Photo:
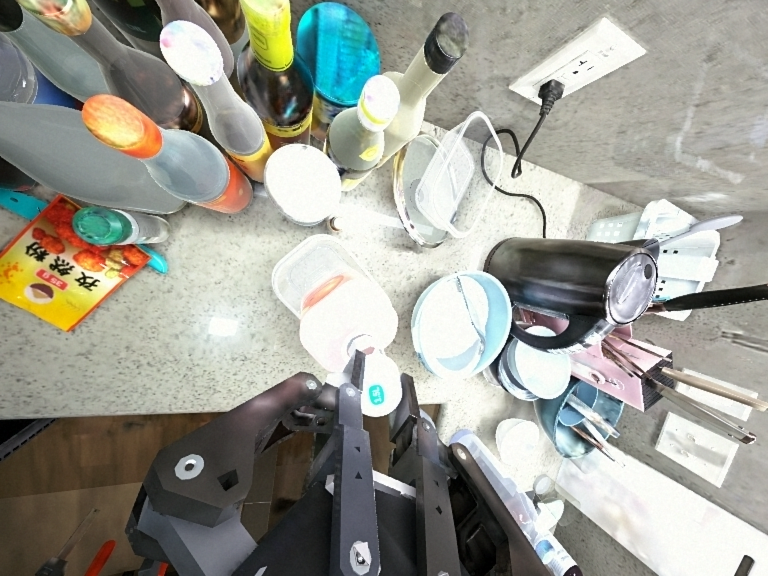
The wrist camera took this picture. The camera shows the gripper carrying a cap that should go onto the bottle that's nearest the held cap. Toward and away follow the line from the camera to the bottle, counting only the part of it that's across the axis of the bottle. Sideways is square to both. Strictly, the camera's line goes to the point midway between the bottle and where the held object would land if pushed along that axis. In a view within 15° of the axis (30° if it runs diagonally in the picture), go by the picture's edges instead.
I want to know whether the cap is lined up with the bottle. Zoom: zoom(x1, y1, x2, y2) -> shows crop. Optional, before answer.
zoom(330, 320, 430, 420)
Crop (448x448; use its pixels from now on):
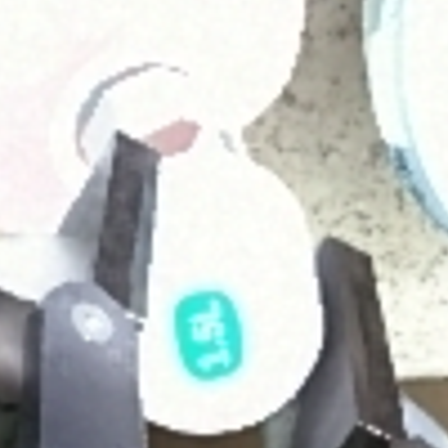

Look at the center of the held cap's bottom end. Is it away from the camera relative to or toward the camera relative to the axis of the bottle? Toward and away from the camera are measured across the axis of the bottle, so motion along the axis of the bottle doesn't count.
away

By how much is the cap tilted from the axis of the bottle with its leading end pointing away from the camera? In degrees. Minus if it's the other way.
+8

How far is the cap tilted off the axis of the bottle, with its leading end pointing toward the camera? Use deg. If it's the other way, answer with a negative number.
-8

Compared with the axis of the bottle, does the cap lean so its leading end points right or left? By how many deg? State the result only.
12° right

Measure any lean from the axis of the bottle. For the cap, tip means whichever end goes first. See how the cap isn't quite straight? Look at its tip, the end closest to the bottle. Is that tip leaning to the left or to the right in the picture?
Right

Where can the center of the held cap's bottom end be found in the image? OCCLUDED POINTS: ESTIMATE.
(202, 249)

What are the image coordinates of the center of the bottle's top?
(179, 182)

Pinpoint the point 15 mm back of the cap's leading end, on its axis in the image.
(206, 307)

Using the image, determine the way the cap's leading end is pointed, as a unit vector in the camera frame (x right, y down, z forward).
[-0.07, -0.17, 0.98]

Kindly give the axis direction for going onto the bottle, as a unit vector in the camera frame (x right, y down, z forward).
[-0.31, -0.20, 0.93]

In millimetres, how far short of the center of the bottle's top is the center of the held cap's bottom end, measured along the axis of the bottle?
15 mm

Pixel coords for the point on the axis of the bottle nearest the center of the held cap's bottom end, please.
(206, 232)

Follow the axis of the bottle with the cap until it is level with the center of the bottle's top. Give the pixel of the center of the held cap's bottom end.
(175, 198)
